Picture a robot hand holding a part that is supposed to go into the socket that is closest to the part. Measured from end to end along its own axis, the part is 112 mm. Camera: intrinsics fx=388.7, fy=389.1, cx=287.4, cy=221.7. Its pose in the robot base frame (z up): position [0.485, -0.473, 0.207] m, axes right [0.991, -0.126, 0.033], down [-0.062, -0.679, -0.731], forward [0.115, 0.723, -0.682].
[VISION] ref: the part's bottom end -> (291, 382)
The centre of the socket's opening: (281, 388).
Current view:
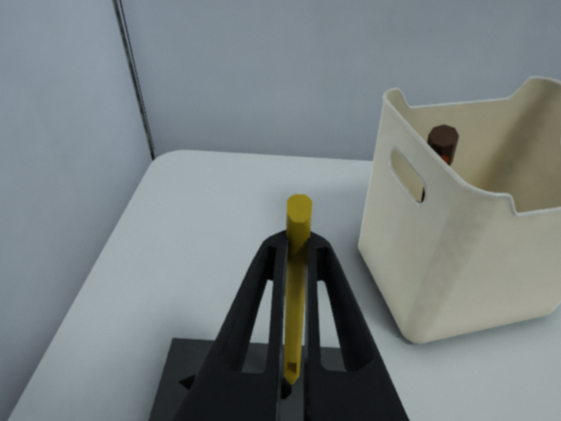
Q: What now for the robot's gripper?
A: Move the part 4.7 mm left. Then slide it straight in.

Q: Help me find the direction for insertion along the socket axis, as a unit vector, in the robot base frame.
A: [0.00, 0.00, -1.00]

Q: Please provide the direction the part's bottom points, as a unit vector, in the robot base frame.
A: [0.02, 0.01, -1.00]

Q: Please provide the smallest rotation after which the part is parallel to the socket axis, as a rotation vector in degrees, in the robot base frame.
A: [0, 1, 0]

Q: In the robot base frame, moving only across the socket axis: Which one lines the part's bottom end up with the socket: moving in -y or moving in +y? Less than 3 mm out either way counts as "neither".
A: neither
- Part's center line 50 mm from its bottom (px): (293, 324)
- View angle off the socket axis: 23.9°
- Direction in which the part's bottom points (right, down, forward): [-0.01, 0.73, 0.69]
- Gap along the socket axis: 7.9 mm
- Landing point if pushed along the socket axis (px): (290, 389)
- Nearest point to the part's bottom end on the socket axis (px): (281, 380)
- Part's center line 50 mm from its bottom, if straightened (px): (296, 323)
